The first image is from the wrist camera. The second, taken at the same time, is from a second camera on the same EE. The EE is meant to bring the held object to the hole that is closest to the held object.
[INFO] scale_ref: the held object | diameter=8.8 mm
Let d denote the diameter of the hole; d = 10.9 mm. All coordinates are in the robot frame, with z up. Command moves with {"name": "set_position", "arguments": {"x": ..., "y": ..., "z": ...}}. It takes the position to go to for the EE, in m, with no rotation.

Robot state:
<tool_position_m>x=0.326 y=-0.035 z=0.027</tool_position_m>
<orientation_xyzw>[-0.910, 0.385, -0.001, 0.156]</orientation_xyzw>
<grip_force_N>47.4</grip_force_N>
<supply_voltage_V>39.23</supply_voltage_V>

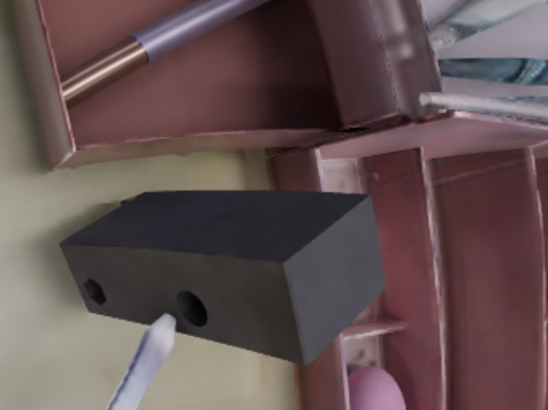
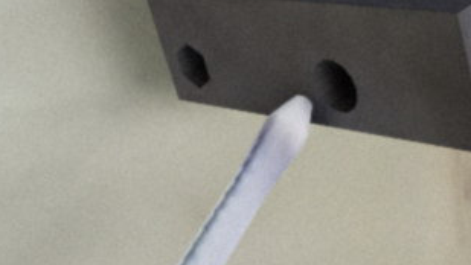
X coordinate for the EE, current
0.326

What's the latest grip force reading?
47.4 N
